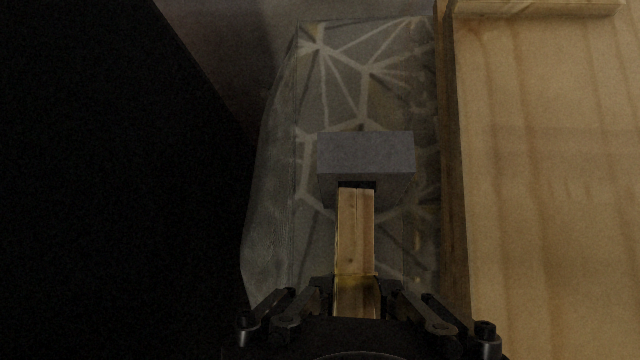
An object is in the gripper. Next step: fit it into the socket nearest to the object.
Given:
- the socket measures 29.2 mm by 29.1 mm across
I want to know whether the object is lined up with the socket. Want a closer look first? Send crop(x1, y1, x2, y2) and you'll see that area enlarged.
crop(220, 130, 410, 320)
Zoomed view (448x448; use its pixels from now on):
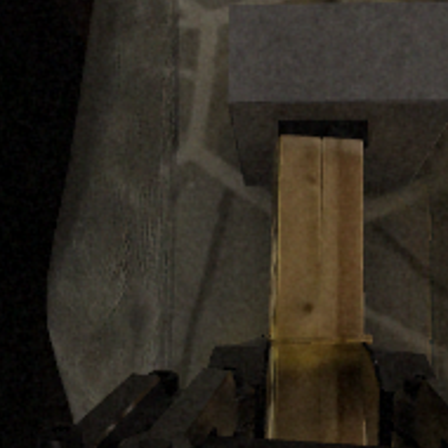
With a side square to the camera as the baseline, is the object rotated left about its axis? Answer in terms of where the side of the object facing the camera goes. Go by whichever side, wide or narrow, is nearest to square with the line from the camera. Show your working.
Across its leading end, its midline runs from (273, 147) to (360, 153)
Square to the camera, that would run from (272, 149) to (361, 150)
So it's rolled about 10° right
Final answer: no
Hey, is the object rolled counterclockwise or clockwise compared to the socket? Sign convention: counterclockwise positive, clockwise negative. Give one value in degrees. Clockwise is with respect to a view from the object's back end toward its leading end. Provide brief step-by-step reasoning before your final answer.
Across its leading end, its midline runs from (273, 147) to (360, 153)
Matched to the socket, that would run from (272, 149) to (361, 151)
So it's rolled about 8° clockwise
Final answer: -8
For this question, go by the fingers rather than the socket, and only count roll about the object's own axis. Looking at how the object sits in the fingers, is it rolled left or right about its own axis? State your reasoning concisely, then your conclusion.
Across its leading end, its midline runs from (273, 147) to (360, 153)
Square in the fingers, that would run from (272, 149) to (361, 151)
So it's rolled about 9° right
Final answer: right
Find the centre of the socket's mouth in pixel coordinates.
(322, 134)
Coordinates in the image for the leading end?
(317, 150)
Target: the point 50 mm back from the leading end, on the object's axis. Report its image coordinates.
(315, 326)
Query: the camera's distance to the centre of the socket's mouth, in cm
24.5 cm
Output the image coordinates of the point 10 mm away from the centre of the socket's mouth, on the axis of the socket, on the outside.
(323, 168)
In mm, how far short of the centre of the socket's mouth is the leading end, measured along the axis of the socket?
3.5 mm
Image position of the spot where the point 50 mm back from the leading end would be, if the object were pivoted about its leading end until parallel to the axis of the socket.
(321, 327)
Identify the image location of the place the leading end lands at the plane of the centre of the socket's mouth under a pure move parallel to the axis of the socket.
(316, 138)
